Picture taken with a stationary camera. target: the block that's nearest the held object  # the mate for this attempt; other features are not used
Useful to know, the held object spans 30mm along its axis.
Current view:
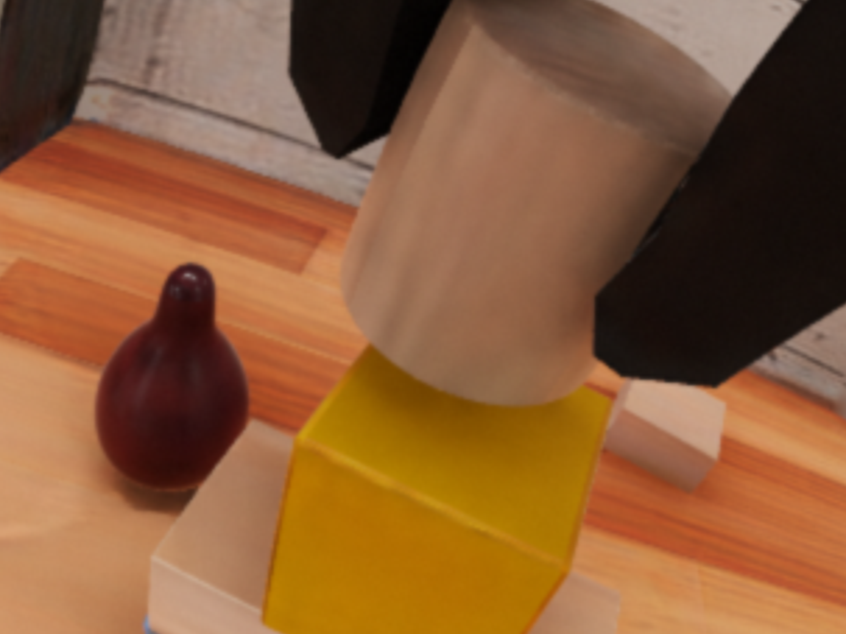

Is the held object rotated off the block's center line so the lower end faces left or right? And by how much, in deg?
1.8° left
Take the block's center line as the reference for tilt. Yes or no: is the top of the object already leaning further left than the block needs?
no
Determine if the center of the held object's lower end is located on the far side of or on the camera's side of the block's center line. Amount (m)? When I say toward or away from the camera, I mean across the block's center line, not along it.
0.008 m to the far side
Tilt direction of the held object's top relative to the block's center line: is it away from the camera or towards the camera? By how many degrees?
6.0° towards
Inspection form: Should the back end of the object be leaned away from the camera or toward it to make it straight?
The back end should be leaned 6.0° away from the camera.
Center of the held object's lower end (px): (473, 302)
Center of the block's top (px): (477, 413)
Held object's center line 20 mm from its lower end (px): (560, 145)
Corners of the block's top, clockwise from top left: (407, 291), (619, 399), (574, 572), (290, 437)
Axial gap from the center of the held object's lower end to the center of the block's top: 0.007 m
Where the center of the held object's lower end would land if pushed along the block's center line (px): (449, 353)
